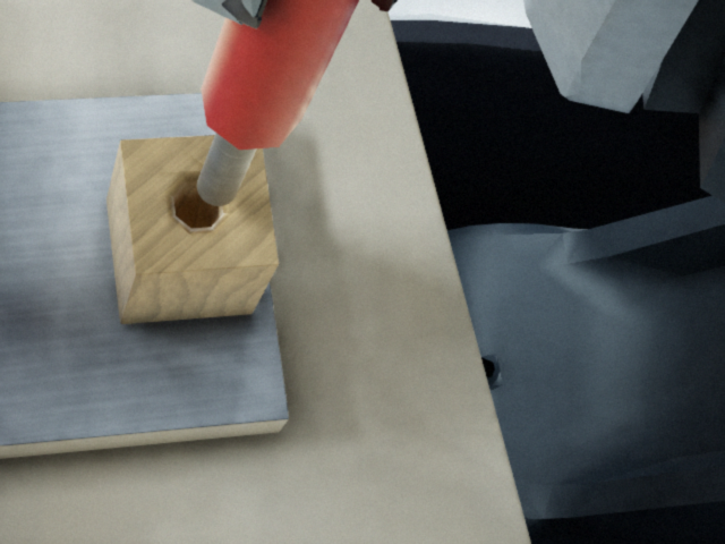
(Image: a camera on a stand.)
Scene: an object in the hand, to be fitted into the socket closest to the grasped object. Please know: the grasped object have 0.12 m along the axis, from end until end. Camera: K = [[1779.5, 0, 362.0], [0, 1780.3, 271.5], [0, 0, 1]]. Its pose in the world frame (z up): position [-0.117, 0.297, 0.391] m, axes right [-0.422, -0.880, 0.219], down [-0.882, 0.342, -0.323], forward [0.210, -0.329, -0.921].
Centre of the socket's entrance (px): x=199, y=201
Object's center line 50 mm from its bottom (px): x=260, y=82
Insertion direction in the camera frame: [-0.22, 0.32, 0.92]
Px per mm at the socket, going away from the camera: 4.4

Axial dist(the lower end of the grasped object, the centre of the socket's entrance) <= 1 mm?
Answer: No
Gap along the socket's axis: 5.7 mm
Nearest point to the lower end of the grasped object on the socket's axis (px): x=203, y=191
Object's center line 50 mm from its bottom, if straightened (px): x=256, y=86
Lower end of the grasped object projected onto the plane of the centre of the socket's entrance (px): x=212, y=198

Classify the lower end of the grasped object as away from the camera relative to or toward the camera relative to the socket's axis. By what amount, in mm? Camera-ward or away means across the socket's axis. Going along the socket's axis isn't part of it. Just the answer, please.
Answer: Away, 1.9 mm

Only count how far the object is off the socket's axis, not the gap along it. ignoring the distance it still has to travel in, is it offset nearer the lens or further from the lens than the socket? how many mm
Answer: further from the lens, 1.9 mm

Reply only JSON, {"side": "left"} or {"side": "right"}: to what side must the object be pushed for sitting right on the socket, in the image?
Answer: {"side": "left"}

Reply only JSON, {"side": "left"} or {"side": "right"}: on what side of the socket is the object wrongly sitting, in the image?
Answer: {"side": "right"}

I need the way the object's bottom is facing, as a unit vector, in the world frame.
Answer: [-0.01, 0.02, -1.00]

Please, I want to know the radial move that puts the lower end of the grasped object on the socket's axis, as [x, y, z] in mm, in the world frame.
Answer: [0.2, 3.0, 0.0]

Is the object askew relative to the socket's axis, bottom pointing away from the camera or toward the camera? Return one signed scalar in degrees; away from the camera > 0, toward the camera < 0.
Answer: -1

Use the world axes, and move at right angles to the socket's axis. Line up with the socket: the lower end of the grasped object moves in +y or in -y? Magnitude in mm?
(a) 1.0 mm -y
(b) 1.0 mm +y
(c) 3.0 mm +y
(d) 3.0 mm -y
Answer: c

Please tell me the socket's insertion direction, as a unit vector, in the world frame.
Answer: [0.00, 0.00, -1.00]

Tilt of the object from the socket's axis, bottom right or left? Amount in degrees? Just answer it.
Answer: 0°
